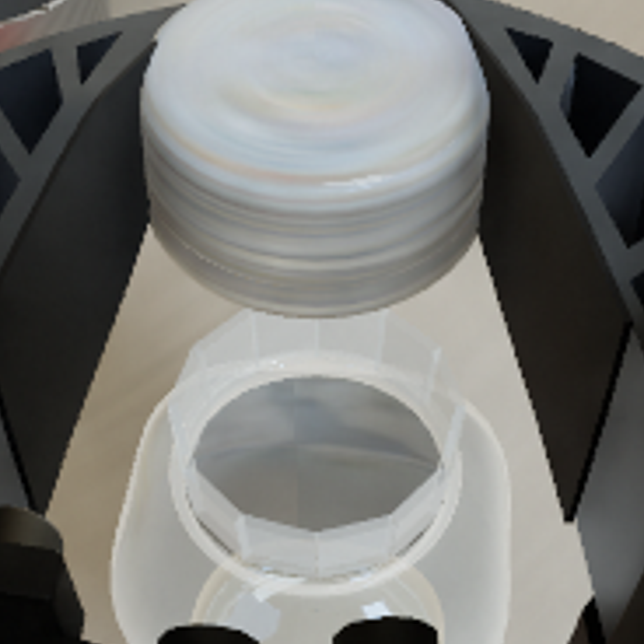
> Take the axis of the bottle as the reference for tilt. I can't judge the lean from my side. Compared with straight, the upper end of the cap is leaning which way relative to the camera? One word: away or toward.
away
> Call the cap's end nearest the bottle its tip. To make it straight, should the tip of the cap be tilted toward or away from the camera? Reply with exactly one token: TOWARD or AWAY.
AWAY
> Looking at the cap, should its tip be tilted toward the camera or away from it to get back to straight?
away
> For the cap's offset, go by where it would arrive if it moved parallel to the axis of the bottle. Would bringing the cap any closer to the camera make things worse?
No
